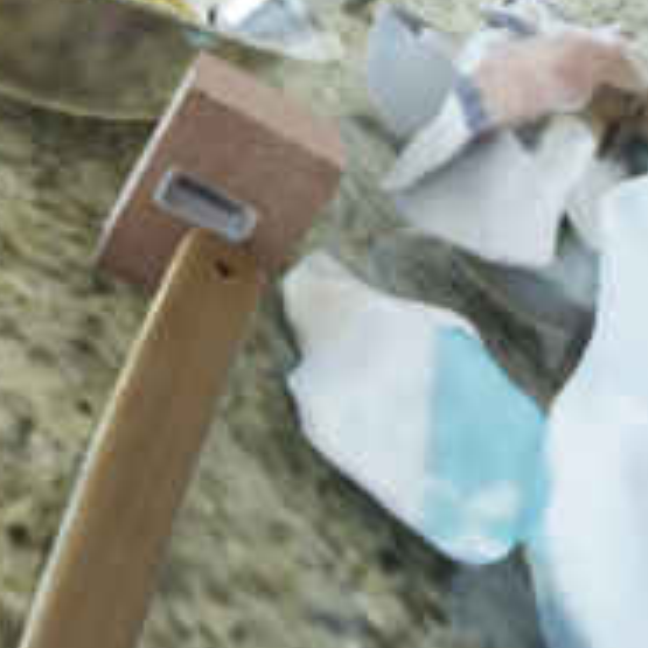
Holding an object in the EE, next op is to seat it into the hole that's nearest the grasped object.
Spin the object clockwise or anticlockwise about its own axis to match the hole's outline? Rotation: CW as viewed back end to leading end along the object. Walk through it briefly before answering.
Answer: Across its leading end, its midline runs from [201, 234] to [250, 271]
Matched to the hole, that would run from [199, 237] to [252, 268]
So it's rolled about 9° clockwise
So: Anticlockwise

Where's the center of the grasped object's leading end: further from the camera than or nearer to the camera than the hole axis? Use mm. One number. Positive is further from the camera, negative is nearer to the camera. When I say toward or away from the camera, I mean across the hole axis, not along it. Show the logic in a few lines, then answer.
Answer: Leading end at [226, 253], hole at [206, 206]
Gap along the axis ≈ 8.9 mm
Pushed straight in, it lands at [227, 240]
Its miss has a component of 29.4 px further from the camera
Scale that way ≈ 3.06 px/mm
Offset = 29.4 / 3.06 = 9.6 mm
So: +9.6

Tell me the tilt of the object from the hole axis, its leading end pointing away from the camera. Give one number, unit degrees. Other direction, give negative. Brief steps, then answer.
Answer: Leading end at [226, 253]
50 mm back along its center line: [192, 339]
If it were straight, that would be at [212, 342]
The difference has a component of 2.4 px further from the camera
At about 3.47 px/mm, that's 2.4 / 3.47 = 0.7 mm
Its back end leans asin(0.7 / 50) = 1° that way, so its leading end points nearer to the camera
So: -1
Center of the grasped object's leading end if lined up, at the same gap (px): [203, 218]
